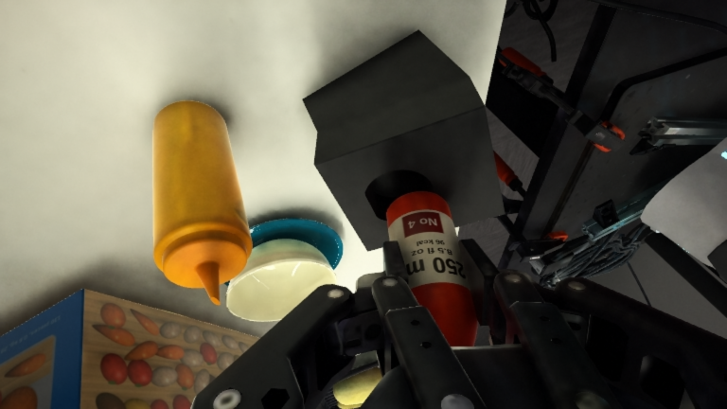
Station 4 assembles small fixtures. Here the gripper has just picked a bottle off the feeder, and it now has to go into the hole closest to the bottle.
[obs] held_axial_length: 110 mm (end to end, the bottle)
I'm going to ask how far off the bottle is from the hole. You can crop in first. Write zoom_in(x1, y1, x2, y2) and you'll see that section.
zoom_in(330, 110, 580, 360)
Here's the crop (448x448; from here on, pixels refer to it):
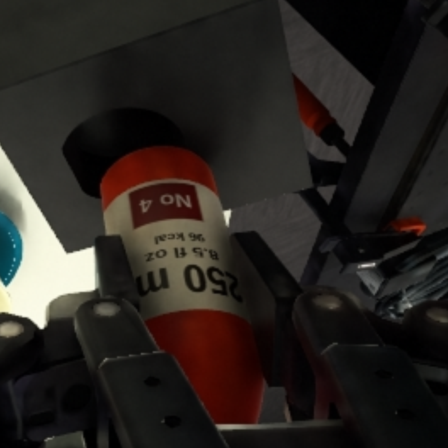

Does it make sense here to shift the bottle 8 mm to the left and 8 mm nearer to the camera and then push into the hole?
No. Swing the bottle's tail end 3 degrees nearer to the camera, pivoting on its leading end. Then make that move, and slide it straight in.

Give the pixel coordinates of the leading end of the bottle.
[154, 180]

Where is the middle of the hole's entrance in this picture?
[123, 157]

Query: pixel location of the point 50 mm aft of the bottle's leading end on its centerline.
[184, 334]

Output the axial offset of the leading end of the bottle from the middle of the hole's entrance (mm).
3 mm

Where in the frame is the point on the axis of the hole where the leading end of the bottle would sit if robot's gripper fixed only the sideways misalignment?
[124, 164]

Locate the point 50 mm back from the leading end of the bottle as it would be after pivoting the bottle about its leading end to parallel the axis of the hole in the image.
[181, 328]

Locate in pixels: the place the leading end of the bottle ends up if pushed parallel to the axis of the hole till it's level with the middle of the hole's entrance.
[152, 173]
